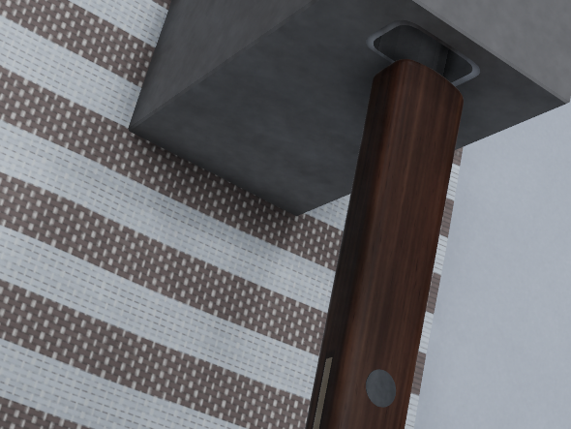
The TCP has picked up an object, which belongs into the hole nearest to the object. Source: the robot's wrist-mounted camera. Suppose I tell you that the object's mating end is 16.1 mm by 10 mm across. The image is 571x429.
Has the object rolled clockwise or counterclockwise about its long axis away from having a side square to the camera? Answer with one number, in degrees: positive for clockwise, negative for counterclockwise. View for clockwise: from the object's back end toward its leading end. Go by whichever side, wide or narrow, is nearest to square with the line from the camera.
34.1

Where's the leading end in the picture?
x=420, y=79

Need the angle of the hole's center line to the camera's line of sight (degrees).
56.3°

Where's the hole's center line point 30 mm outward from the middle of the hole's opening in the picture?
x=390, y=202

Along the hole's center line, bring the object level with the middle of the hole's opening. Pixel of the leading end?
x=423, y=64

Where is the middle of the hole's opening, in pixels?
x=423, y=56

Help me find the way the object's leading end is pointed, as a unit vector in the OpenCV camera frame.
[0.19, -0.88, 0.45]

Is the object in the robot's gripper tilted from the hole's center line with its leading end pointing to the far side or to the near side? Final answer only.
far side

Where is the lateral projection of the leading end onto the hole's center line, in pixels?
x=419, y=71

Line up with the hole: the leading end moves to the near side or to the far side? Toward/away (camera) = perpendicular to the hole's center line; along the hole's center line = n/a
near side

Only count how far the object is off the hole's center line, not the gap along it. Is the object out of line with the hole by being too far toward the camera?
No

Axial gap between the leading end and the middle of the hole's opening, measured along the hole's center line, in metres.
0.0033 m

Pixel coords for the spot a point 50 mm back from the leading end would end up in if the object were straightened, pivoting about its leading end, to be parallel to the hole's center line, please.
x=363, y=334

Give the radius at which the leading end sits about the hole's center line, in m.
0.0025 m
